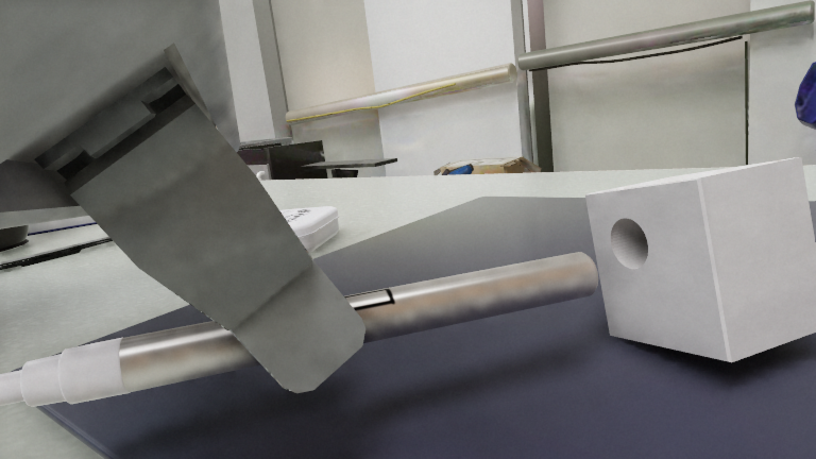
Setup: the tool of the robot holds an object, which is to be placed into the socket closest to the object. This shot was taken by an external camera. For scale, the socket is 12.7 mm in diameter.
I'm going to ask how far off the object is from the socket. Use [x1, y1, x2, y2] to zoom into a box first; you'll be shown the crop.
[470, 150, 750, 430]
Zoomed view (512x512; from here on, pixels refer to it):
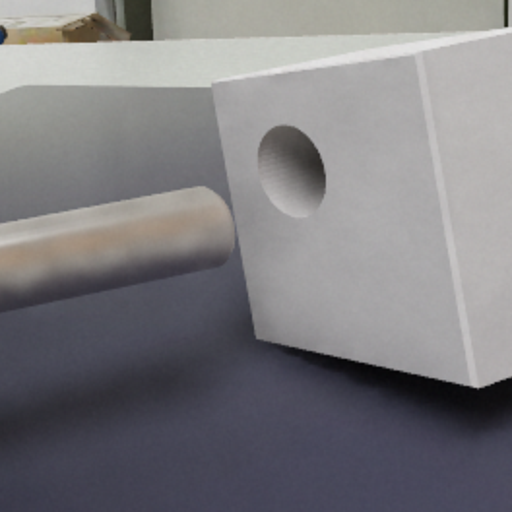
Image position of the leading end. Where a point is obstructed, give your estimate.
(213, 225)
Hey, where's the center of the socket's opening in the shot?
(290, 171)
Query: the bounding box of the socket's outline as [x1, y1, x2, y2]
[257, 124, 325, 217]
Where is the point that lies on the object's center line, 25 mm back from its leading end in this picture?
(40, 260)
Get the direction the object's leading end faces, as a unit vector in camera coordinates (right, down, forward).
[0.95, -0.15, 0.27]
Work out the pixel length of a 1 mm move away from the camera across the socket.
5.1
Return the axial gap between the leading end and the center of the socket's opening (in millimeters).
13.0 mm
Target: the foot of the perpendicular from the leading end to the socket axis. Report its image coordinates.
(211, 190)
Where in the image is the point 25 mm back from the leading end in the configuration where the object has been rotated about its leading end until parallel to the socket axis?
(47, 268)
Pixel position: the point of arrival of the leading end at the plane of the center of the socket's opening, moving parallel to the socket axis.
(292, 205)
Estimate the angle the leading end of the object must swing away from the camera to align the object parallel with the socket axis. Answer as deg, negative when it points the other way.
+4
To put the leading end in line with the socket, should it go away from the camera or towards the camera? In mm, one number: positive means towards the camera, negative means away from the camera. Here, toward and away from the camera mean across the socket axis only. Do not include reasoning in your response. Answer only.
+1.6
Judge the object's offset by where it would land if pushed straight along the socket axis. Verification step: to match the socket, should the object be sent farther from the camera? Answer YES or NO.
NO
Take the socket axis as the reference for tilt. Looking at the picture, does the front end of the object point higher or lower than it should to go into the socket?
lower
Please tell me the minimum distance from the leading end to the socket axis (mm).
4.7 mm
